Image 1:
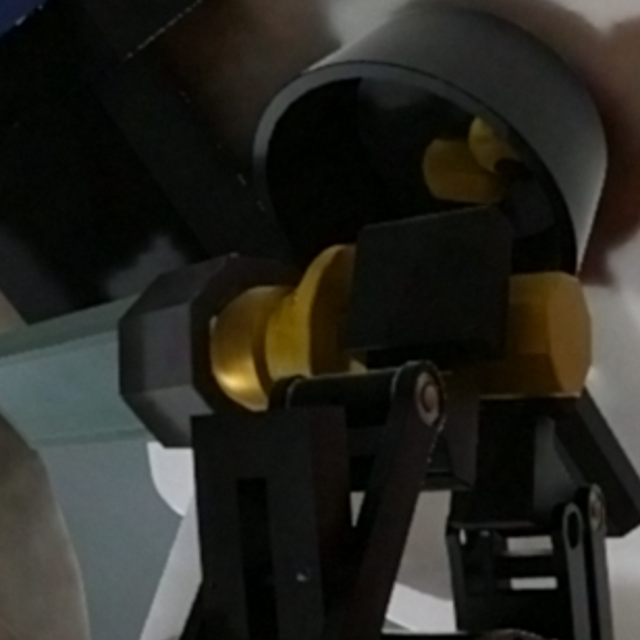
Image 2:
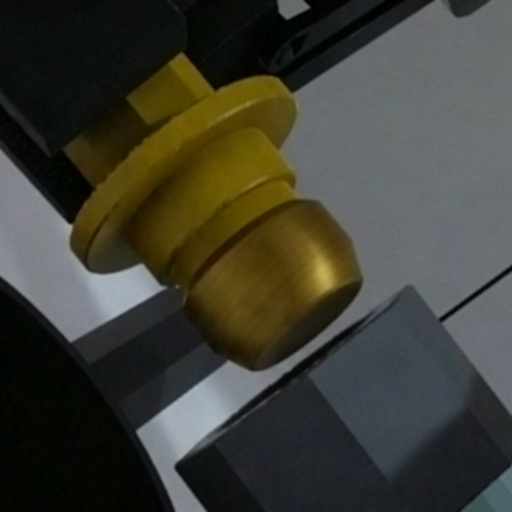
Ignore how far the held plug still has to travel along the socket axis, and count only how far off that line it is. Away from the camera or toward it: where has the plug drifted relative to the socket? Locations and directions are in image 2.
Toward it

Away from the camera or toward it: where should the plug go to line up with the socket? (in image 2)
Away from it

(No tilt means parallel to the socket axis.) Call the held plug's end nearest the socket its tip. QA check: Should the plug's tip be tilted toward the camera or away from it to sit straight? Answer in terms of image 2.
The tip should be tilted 13° away from the camera.

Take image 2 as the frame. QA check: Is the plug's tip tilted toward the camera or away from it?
The tip is tilted 13° toward the camera.

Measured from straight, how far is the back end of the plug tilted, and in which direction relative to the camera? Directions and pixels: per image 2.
13°, away from the camera

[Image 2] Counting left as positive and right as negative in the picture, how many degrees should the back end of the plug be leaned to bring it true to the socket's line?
-2°

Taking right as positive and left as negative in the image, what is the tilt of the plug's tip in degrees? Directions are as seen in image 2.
2°

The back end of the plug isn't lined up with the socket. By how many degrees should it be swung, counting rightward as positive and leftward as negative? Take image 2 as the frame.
+2°

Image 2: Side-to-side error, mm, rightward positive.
4.3 mm

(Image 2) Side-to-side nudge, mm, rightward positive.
-4.3 mm

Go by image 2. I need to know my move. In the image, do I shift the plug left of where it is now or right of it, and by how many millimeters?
Left of it, 4.3 mm
